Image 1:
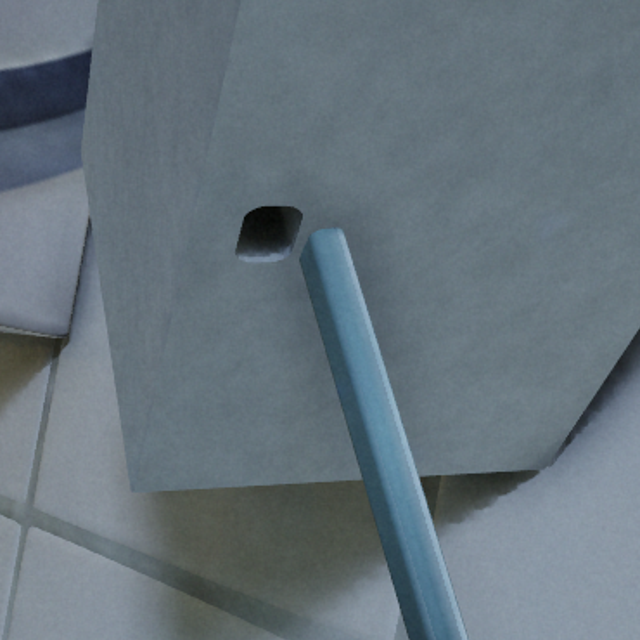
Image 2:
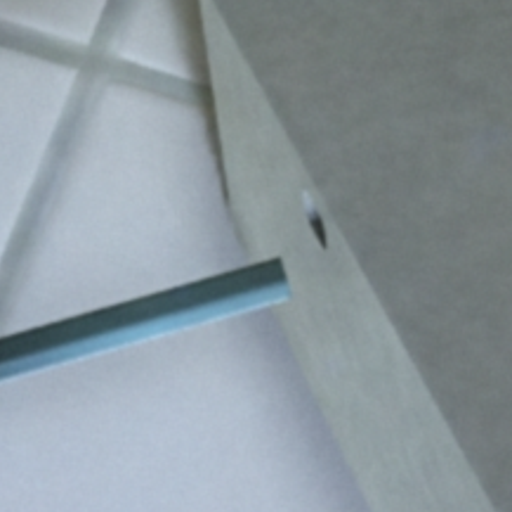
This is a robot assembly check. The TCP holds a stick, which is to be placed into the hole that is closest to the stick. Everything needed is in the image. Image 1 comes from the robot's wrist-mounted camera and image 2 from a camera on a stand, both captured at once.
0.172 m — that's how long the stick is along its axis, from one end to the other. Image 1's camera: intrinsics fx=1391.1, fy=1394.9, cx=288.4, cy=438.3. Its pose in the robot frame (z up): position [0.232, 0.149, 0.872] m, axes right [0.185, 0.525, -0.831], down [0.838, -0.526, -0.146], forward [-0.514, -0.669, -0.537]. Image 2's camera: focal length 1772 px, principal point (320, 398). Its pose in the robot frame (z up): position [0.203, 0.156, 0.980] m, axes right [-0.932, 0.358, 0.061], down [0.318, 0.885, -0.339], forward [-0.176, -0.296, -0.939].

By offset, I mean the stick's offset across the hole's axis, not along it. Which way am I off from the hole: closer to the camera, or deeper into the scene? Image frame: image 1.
Closer to the camera.
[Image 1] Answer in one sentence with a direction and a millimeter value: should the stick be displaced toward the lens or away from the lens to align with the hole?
It should be displaced 3 mm away from the lens.
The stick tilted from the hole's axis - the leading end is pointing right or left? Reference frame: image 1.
Left
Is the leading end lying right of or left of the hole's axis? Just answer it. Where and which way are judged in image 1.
Right
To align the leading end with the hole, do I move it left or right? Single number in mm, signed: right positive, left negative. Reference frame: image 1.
-3
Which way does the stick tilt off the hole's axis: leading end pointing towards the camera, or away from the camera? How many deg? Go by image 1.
Towards, 9°
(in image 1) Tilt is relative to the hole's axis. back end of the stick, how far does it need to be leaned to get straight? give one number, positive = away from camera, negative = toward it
-9°
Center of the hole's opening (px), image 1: (268, 234)
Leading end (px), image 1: (321, 246)
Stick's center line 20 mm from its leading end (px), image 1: (400, 512)
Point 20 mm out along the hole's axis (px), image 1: (322, 469)
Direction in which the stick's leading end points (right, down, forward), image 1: [-0.24, -0.89, 0.38]
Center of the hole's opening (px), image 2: (314, 219)
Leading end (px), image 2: (286, 277)
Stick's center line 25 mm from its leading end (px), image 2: (41, 348)
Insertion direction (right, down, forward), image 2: [0.93, -0.32, 0.18]
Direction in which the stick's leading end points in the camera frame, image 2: [0.96, -0.28, 0.03]
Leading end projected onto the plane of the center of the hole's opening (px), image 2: (331, 262)
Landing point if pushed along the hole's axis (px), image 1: (308, 194)
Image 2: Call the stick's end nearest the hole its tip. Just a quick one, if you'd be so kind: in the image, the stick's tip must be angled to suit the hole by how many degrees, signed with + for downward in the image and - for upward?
-2°
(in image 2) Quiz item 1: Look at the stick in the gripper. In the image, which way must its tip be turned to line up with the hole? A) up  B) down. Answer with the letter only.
A
